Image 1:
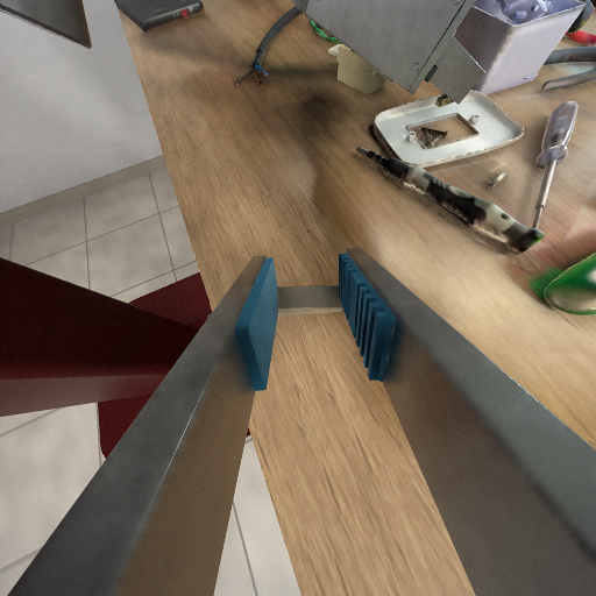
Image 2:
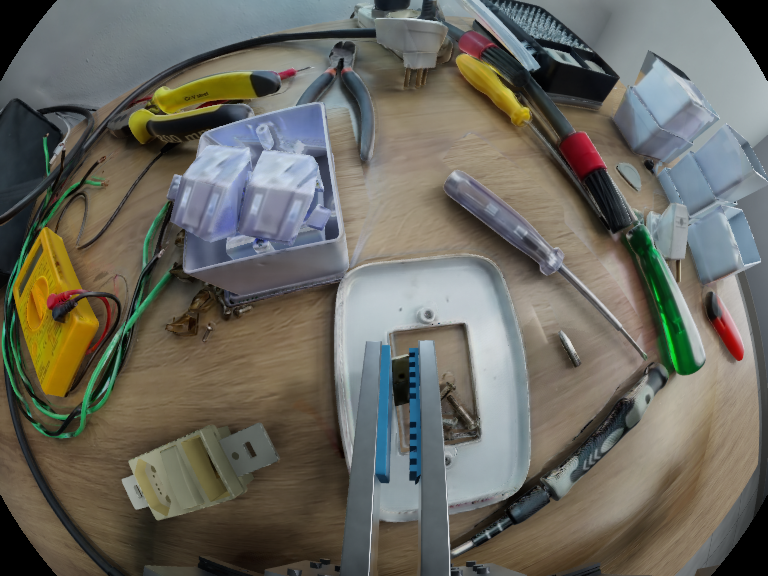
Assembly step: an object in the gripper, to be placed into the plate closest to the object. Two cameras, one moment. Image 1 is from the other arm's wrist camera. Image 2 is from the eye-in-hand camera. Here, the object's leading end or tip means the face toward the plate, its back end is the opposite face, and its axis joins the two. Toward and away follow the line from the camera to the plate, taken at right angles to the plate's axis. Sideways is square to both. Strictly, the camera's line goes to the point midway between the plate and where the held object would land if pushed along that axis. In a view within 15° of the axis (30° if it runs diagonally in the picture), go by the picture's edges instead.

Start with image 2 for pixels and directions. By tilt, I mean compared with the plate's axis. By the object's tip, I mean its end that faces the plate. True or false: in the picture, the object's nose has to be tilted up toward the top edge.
False
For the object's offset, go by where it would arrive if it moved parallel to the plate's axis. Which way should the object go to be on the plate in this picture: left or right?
right
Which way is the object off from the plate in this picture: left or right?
left
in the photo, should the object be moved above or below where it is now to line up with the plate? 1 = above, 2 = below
2
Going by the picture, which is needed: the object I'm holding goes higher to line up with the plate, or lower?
lower
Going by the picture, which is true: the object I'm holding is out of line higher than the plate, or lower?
higher
